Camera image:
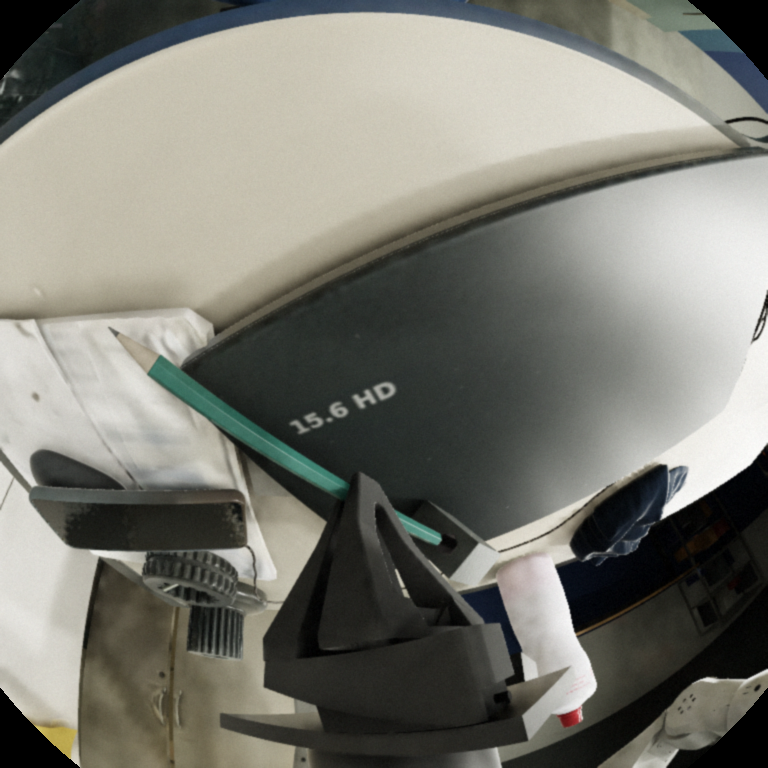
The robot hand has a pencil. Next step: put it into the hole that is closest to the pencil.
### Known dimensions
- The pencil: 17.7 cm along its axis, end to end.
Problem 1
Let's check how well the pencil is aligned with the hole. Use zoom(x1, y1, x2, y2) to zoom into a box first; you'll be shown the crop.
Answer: zoom(400, 500, 500, 600)
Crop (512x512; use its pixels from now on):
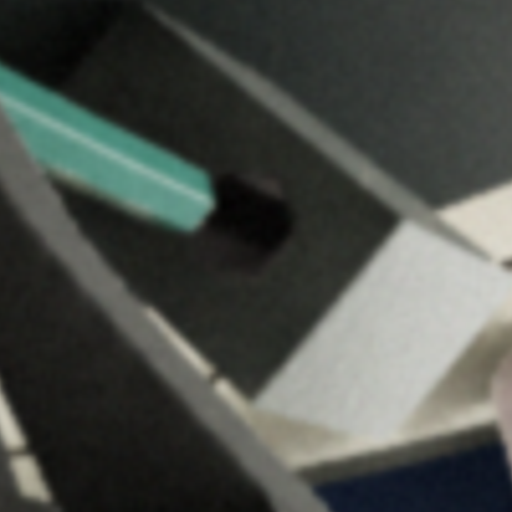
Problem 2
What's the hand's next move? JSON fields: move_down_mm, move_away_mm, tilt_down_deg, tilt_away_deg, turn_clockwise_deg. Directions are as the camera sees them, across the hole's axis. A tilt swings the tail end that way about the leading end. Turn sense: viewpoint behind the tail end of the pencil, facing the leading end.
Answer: {"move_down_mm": -0.3, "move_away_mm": -1.9, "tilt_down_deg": 0, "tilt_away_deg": 0, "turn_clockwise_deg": 0}
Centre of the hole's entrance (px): (241, 223)
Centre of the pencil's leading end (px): (188, 202)
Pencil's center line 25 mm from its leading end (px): (61, 140)
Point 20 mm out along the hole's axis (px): (150, 180)
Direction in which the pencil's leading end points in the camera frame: [0.60, 0.57, 0.56]
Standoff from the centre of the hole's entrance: 9 mm
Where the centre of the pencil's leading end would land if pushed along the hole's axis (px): (227, 220)
